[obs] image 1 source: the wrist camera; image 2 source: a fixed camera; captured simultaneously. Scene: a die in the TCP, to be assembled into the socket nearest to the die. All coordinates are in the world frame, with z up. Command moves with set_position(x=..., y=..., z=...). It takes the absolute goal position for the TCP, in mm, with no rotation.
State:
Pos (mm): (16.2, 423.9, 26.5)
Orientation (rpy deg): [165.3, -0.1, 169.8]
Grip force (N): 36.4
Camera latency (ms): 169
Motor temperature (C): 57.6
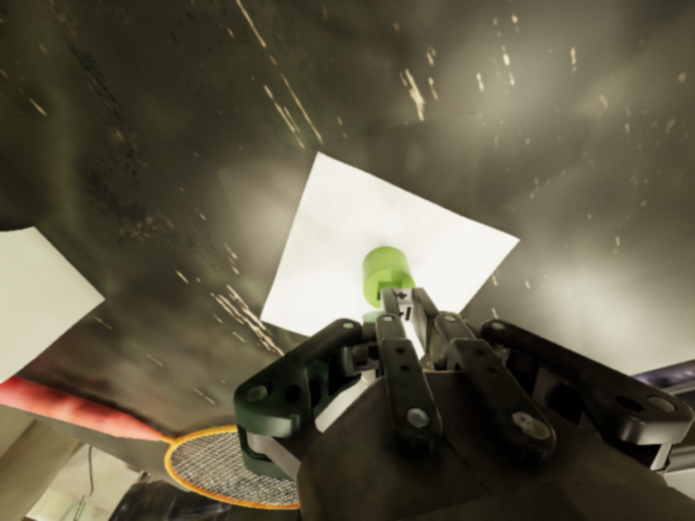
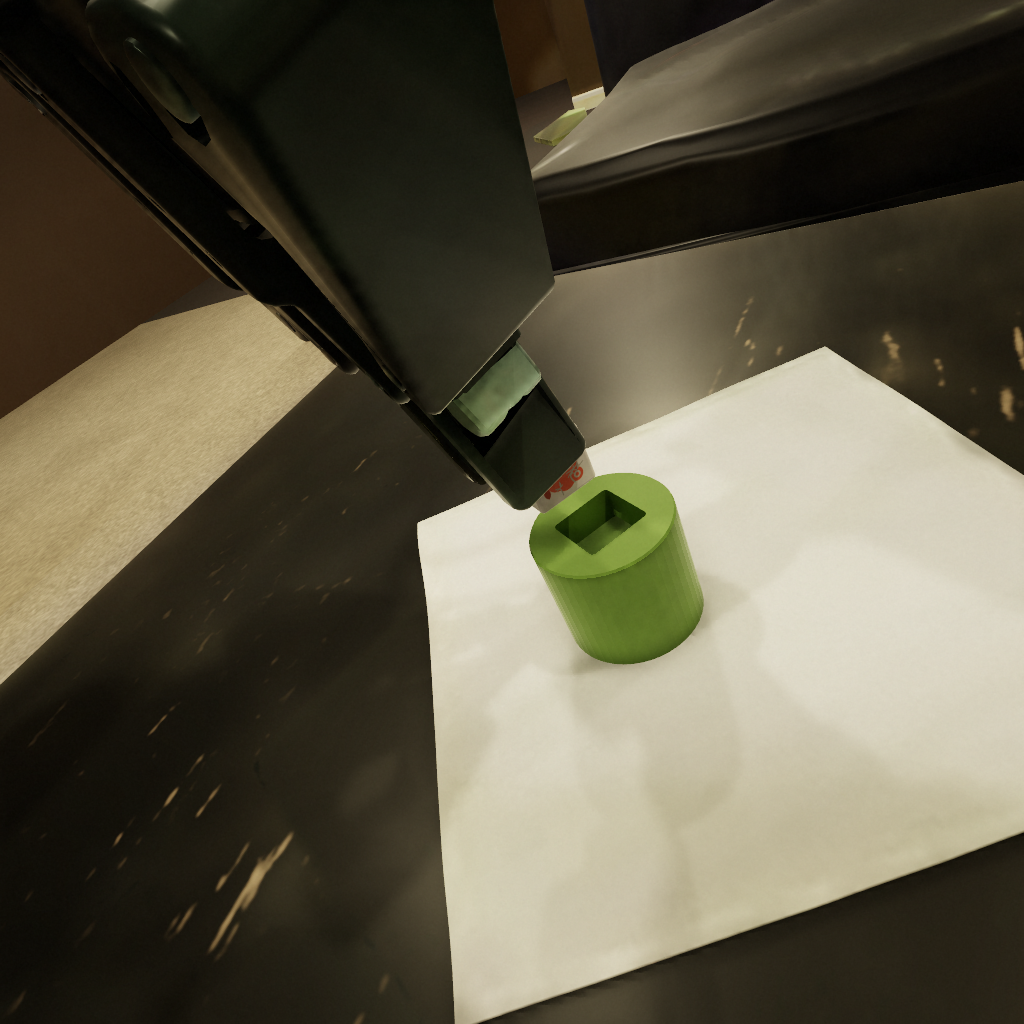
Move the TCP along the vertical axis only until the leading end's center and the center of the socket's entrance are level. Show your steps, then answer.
Now at (16.2, 423.9, 26.5)
Move by (0.0, 0.0, -14.2)
x: 16.2 + 0.0 = 16.2
y: 423.9 + 0.0 = 423.9
z: 26.5 - 14.2 = 12.3
Answer: set_position(x=16.2, y=423.9, z=12.3)
